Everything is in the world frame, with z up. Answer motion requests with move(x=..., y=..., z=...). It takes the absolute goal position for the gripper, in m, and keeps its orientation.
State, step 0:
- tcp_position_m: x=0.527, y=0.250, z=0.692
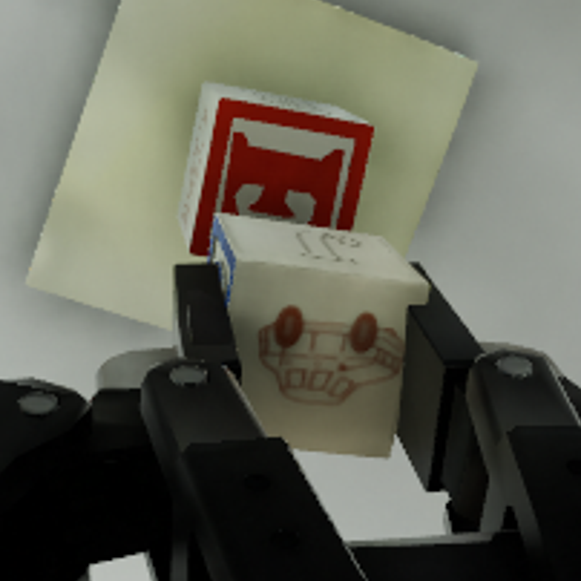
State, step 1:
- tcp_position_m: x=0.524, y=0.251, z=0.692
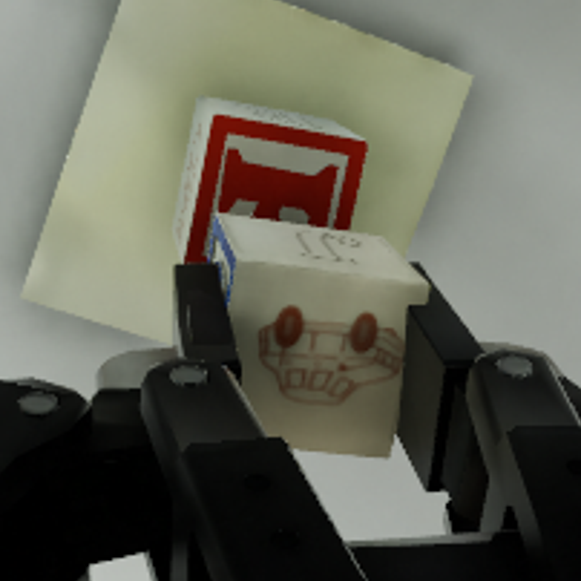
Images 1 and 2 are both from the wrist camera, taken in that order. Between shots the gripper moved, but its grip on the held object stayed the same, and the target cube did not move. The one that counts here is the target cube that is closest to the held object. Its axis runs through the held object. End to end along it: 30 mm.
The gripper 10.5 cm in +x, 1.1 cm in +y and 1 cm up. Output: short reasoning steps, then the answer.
Now at x=0.524, y=0.251, z=0.692
Move by x=0.105, y=0.011, z=0.010
x: 0.524 + 0.105 = 0.629
y: 0.251 + 0.011 = 0.262
z: 0.692 + 0.010 = 0.702
Answer: move(x=0.629, y=0.262, z=0.702)
